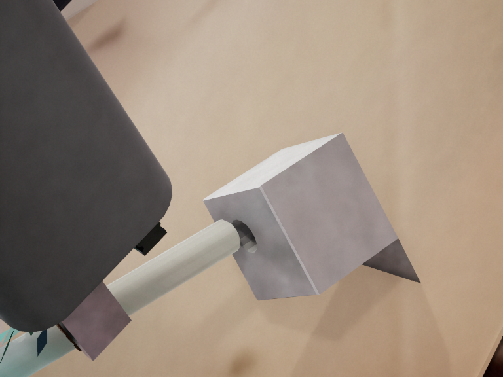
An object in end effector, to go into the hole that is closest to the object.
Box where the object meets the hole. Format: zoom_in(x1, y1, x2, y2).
zoom_in(120, 180, 270, 330)
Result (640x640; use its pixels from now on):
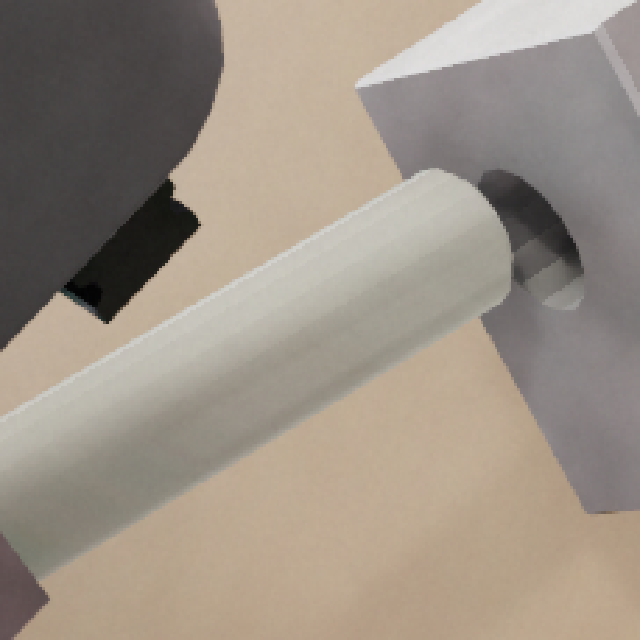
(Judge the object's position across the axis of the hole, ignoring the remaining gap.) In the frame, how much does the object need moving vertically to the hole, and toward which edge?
3 mm, toward the bottom edge
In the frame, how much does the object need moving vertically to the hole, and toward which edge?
3 mm, toward the bottom edge
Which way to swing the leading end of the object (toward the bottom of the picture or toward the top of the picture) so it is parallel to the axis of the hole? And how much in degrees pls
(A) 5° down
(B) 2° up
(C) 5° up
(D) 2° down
B
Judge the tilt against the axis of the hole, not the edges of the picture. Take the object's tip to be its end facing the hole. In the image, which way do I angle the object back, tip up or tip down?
Tip up
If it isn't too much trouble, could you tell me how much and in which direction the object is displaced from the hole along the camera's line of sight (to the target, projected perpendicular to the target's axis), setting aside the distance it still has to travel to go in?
2 mm away from the camera
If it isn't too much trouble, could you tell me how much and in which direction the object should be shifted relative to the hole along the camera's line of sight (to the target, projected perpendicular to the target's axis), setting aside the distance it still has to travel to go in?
2 mm toward the camera
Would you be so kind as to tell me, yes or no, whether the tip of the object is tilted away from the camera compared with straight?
Yes
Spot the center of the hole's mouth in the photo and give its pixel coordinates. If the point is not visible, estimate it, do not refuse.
(530, 240)
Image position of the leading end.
(472, 230)
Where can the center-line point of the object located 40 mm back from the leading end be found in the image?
(15, 501)
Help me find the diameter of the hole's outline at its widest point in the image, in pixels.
160 px
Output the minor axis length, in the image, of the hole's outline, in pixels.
73 px
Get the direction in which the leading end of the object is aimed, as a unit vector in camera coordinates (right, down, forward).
[0.75, -0.43, 0.50]
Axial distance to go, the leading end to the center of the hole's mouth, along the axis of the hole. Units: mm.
2 mm
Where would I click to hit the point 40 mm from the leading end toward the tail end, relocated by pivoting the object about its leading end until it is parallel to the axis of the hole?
(22, 528)
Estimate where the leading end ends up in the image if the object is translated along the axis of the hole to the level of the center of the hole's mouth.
(495, 214)
